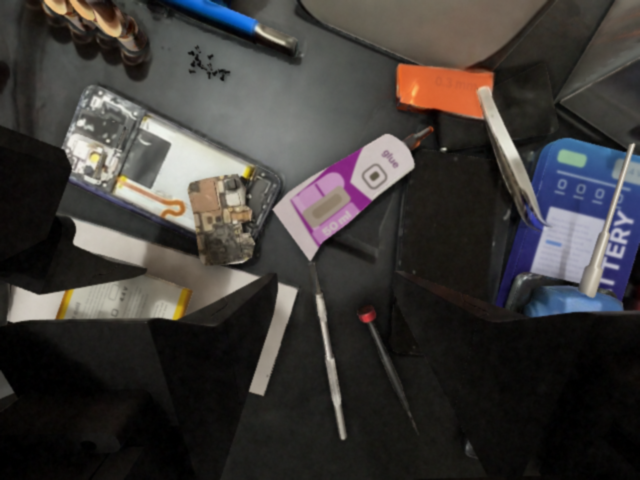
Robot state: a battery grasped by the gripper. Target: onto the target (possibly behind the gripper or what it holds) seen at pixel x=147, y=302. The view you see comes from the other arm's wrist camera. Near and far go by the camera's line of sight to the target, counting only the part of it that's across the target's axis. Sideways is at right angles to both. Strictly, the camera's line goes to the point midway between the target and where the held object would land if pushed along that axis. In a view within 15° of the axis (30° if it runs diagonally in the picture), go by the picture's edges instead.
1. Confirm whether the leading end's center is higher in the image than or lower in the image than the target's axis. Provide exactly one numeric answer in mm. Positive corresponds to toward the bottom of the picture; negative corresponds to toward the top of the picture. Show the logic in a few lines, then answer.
Leading end at x=123, y=314, target at x=147, y=302
Gap along the axis ≈ 20.2 mm
Pushed straight on, it lands at x=146, y=304
Its miss has a component of 0.8 px toward the bottom of the picture
Scale that way ≈ 1.25 px/mm
Offset = 0.8 / 1.25 = 0.6 mm
Answer: +0.6
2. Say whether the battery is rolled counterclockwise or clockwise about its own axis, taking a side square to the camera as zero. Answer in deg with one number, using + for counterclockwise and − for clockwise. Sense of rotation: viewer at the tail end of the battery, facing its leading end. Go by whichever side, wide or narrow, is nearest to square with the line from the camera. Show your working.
Across its leading end, its midline runs from x=107, y=358 to x=138, y=270
Square to the camera, that would run from x=132, y=360 to x=114, y=269
So it's rolled about 33° clockwise
Answer: -33
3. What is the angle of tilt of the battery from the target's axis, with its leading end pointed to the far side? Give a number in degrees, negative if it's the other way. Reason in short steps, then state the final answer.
Leading end at x=123, y=314
10 mm back along its center line: x=107, y=318
If it were straight, that would be at x=108, y=320
The difference has a component of 0.8 px to the far side
At about 1.53 px/mm, that's 0.8 / 1.53 = 0.5 mm
Its tail end leans asin(0.5 / 10) = 3° that way, so its leading end points to the near side
Answer: -3
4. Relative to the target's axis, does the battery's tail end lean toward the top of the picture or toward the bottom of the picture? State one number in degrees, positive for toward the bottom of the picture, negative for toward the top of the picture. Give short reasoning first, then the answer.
Leading end at x=123, y=314
10 mm back along its center line: x=107, y=318
If it were straight, that would be at x=108, y=320
The difference has a component of 2.0 px toward the top of the picture
At about 1.53 px/mm, that's 2.0 / 1.53 = 1.3 mm
Its tail end leans asin(1.3 / 10) = 7° that way, so its leading end points toward the bottom of the picture
Answer: -7
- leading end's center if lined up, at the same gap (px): x=123, y=312
